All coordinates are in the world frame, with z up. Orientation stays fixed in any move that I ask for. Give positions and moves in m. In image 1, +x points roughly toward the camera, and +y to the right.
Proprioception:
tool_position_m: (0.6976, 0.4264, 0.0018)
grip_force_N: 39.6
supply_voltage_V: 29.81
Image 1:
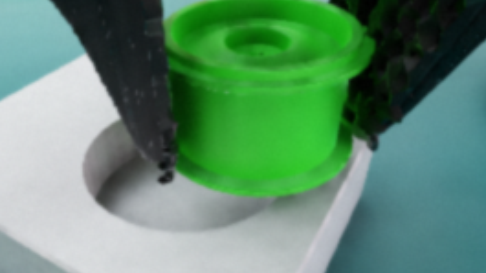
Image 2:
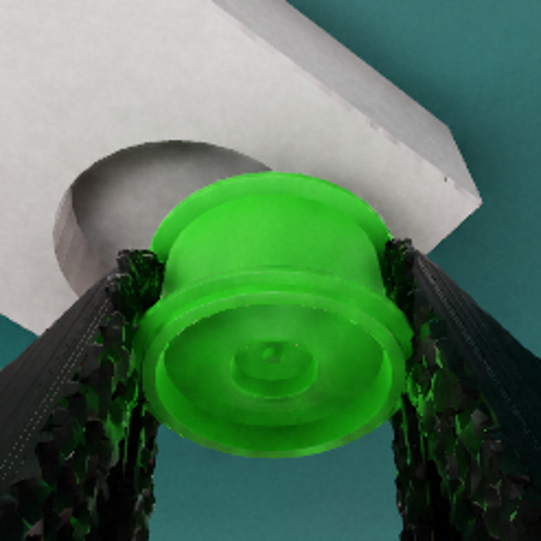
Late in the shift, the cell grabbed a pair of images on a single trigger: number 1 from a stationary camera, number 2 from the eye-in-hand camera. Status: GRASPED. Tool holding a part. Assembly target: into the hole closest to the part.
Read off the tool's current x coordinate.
0.6976
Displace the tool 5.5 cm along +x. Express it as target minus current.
(0.0550, 0.0000, 0.0000)
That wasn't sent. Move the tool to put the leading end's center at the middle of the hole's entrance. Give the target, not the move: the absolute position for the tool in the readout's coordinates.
(0.6984, 0.4140, -0.0006)
